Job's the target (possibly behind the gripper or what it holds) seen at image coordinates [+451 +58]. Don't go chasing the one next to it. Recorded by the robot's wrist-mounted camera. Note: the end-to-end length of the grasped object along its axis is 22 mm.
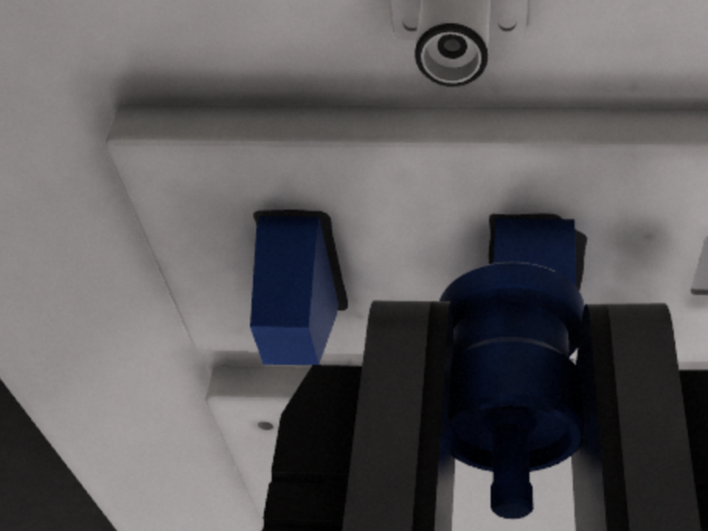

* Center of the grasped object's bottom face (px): (510,308)
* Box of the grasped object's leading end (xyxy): [438, 258, 584, 351]
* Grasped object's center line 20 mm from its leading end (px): (510,489)
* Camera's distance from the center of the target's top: 11.4 cm
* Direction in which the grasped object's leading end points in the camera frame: [0.04, -0.83, 0.56]
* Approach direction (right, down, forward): [0.05, -0.83, 0.55]
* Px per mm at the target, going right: 8.7
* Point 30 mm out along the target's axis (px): (435,255)
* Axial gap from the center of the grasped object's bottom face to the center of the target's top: 33 mm
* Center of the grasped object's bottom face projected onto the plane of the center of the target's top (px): (515,87)
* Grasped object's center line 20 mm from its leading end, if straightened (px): (507,489)
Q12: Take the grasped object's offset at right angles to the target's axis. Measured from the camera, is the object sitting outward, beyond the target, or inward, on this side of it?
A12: Outward
